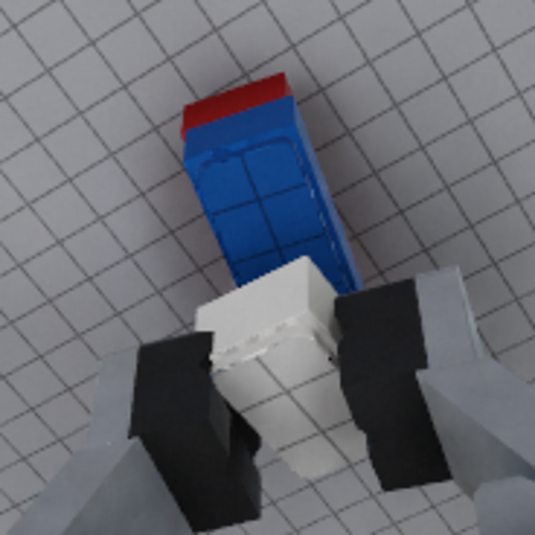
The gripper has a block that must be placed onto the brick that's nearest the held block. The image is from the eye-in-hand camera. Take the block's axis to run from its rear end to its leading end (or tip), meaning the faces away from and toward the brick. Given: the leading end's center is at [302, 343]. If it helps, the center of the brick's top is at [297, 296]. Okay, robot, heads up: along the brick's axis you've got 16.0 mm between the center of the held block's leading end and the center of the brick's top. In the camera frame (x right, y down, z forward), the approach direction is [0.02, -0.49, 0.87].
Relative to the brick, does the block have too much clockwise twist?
No.
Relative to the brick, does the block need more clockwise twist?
Yes.
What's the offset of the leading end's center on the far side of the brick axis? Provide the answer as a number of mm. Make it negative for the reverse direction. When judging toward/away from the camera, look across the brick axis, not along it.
-3.2
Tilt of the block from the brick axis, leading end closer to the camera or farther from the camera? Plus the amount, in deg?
8° closer
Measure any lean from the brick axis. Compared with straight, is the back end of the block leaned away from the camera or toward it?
Away from the camera
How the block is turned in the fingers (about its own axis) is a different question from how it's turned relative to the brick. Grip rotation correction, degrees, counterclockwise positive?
-14°
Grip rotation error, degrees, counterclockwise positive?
+14°
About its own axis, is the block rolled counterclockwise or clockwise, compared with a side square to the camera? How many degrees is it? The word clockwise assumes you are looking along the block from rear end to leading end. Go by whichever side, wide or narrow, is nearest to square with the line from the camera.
30° counterclockwise
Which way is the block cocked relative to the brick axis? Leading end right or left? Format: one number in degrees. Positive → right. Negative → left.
1
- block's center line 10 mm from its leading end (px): [304, 402]
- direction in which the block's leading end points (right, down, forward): [0.03, -0.61, 0.79]
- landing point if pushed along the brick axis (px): [297, 276]
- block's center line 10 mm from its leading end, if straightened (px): [305, 393]
